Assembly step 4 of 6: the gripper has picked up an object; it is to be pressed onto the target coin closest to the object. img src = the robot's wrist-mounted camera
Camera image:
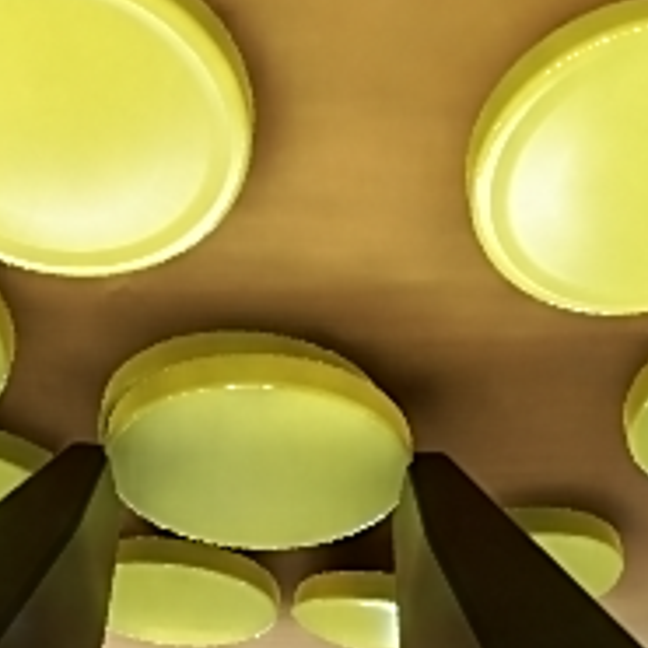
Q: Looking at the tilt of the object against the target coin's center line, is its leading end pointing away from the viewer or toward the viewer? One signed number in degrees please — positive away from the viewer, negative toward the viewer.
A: 0.6
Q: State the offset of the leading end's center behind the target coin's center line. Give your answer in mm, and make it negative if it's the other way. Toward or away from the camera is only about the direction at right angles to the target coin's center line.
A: -2.8
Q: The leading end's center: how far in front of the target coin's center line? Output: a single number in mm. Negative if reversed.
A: 2.8
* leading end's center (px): (258, 446)
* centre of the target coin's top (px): (242, 451)
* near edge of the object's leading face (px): (266, 350)
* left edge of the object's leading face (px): (108, 436)
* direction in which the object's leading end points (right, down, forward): [0.05, -0.65, 0.76]
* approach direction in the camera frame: [0.06, -0.66, 0.75]
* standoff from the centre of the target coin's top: 1.1 mm
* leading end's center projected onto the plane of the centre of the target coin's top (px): (259, 436)
